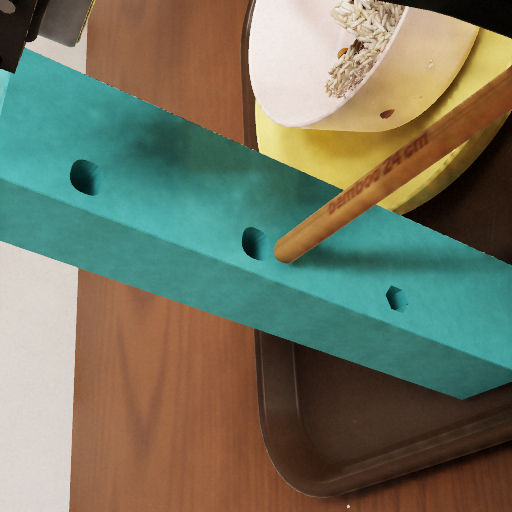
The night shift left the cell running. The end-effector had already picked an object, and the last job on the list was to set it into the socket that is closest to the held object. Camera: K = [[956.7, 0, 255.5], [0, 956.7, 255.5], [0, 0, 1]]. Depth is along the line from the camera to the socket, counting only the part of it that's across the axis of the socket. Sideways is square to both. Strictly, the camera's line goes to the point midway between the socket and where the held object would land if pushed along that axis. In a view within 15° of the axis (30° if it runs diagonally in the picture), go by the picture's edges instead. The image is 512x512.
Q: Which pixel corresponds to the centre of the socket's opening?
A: [255, 243]
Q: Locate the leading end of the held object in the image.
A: [282, 253]
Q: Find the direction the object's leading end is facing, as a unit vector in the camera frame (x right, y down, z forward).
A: [-0.51, 0.38, 0.77]
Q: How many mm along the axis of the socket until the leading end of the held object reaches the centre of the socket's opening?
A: 1.4 mm
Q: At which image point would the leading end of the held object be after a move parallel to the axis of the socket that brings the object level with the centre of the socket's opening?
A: [279, 255]
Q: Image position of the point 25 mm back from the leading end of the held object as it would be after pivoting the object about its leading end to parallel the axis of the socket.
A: [334, 219]
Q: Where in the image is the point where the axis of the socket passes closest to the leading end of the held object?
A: [258, 242]
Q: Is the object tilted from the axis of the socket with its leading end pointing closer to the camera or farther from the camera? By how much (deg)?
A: 3° farther
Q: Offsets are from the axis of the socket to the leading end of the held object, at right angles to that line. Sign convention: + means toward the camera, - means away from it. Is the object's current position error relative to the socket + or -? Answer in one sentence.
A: The error is -.
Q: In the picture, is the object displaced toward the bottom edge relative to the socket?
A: Yes
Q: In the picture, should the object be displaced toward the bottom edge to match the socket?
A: No
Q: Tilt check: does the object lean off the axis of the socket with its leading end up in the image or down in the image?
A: Down
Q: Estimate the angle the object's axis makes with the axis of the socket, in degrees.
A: 3
